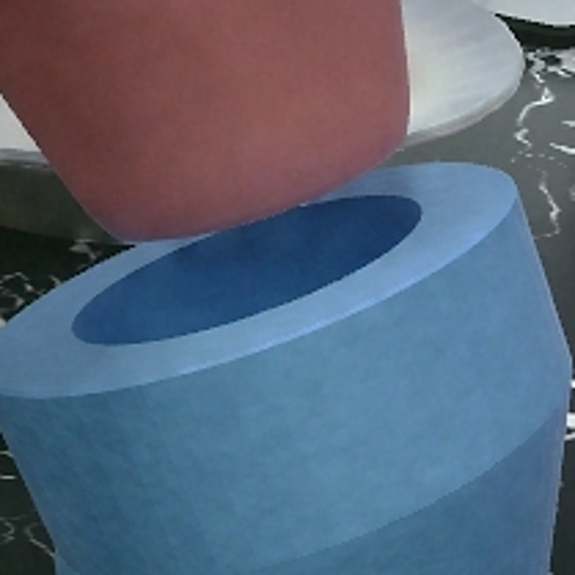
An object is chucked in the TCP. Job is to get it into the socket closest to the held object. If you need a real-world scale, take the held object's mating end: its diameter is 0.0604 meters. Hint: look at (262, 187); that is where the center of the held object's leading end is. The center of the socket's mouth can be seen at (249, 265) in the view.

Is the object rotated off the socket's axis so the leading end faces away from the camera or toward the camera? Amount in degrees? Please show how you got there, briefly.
If it were straight, the object would be seen about 78° from end-on
It's seen about 78° from end-on
Its back end leans 78 - 78 = 0°
=> 0 degrees

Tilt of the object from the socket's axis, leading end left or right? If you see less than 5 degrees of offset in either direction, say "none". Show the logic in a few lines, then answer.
Leading end at (262, 187)
30 mm back along its center line: (195, 11)
If it were straight, that would be at (195, 11)
The difference has a component of 0.0 px right
At about 6.41 px/mm, that's 0.0 / 6.41 = 0.0 mm
Its back end leans asin(0.0 / 30) = 0° that way
=> none
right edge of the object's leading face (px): (407, 137)
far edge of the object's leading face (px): (250, 159)
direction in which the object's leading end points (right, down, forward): [0.26, 0.88, 0.38]
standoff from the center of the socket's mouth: 12.7 mm
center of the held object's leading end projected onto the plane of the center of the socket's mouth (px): (289, 257)
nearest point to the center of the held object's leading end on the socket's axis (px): (221, 195)
